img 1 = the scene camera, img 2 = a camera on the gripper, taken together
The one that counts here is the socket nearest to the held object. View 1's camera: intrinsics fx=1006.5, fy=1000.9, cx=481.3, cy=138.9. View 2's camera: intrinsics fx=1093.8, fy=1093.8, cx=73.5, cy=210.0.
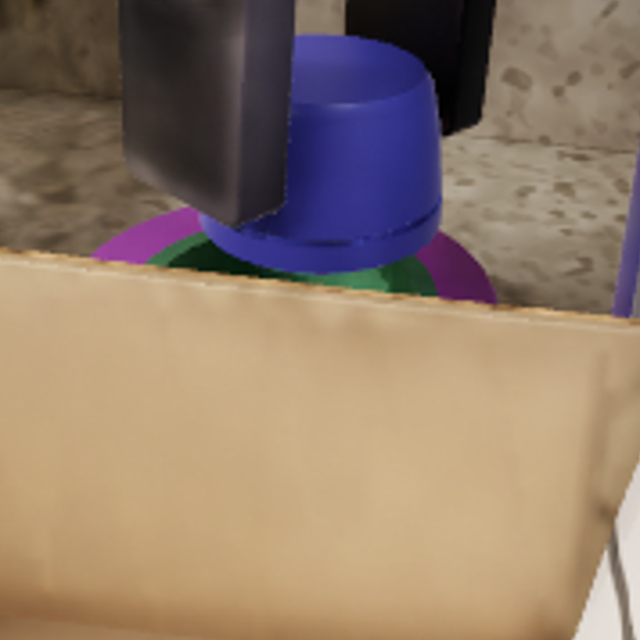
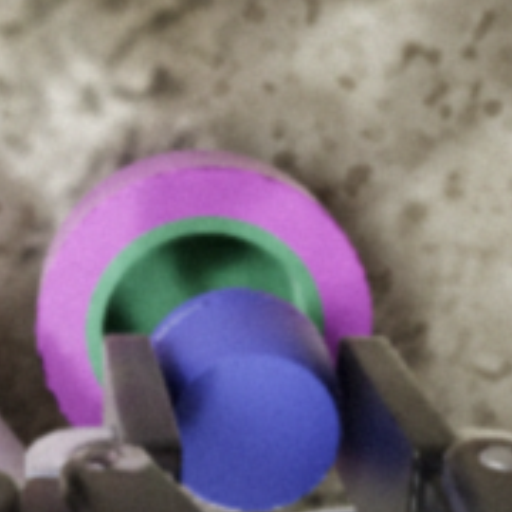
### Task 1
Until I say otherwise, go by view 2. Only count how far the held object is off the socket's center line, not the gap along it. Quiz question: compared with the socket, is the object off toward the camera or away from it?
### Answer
Away from it
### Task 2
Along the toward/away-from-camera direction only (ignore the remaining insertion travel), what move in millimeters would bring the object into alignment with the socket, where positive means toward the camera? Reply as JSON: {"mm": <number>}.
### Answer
{"mm": 4.4}
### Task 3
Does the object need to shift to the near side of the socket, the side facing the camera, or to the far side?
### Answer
near
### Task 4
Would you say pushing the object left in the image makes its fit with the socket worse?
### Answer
No
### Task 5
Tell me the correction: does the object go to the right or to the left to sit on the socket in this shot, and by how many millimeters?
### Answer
To the left, 2.1 millimeters
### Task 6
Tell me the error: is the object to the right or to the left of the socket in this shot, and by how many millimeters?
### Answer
To the right, 2.1 millimeters
